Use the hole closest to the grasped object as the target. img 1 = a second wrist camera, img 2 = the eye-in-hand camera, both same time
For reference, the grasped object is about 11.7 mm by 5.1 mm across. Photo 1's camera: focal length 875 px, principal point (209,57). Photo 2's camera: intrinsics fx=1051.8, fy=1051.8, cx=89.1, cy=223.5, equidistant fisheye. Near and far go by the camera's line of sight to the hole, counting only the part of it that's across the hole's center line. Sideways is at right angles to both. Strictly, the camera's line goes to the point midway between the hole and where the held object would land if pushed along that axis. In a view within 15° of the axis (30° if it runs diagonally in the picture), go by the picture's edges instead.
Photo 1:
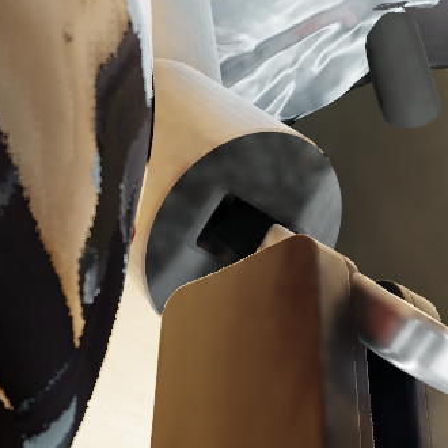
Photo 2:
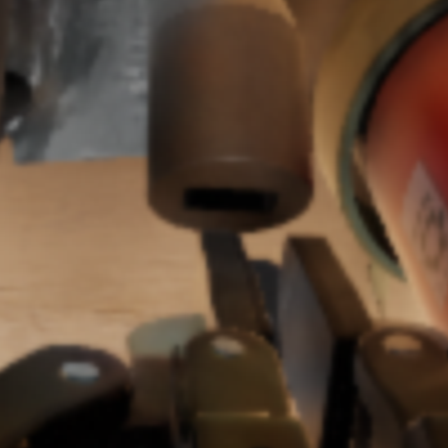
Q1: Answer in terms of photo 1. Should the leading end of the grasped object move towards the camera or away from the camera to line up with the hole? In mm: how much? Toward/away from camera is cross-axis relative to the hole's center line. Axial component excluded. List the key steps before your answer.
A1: Photo 1: leading end at (284,253), hole at (249,238)
Photo 2: leading end at (250,261), hole at (230,200)
Let g be the gap along the axis, d the offset away from photo 1's camera, and s the offset downward in photo 1
s ≈ -1.3 mm
In photo 1 it looks 4.1 mm out along the axis: 0.67 g + 0.74 d + 0.01 s = 4.1
In photo 2 it looks 10.6 mm out along the axis: 0.9 g - 0.14 d - 0.42 s = 10.6
Solving: g = 10.5 mm, d = -4.0 mm
So: away, 4.0 mm

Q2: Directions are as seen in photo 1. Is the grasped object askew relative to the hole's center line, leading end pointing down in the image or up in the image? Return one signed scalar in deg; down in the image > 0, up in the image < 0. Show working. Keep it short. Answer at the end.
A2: Leading end at (284,253)
20 mm back along its center line: (405,334)
If it were straight, that would be at (399,351)
The difference has a component of 16.9 px up in the image
At about 10.7 px/mm, that's 16.9 / 10.7 = 1.6 mm
Its rear end leans asin(1.6 / 20) = 5° that way, so its leading end points down in the image
So: +5

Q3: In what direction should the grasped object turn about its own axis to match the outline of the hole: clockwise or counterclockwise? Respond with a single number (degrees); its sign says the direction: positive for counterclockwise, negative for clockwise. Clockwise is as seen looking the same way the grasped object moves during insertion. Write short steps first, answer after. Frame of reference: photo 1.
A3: Across its leading end, its midline runs from (272,273) to (295,234)
Matched to the hole, that would run from (272,273) to (295,233)
So it's rolled about 1° clockwise
So: +1

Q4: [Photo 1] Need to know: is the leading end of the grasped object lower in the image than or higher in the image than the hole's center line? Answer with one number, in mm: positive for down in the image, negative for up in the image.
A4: -1.3
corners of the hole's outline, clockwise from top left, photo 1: (227,191), (301,233), (269,283), (192,244)
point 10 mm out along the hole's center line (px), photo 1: (293,277)
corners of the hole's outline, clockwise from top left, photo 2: (192,188), (274,192), (266,211), (187,207)
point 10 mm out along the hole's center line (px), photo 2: (231,253)
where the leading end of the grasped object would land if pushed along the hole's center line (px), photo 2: (249,206)
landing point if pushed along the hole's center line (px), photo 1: (237,214)

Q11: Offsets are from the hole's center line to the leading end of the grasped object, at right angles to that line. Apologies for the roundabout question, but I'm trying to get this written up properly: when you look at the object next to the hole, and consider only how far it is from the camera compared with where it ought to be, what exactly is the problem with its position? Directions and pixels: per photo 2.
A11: It's too far from the camera

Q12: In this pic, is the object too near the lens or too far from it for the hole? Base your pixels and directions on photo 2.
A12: Too far
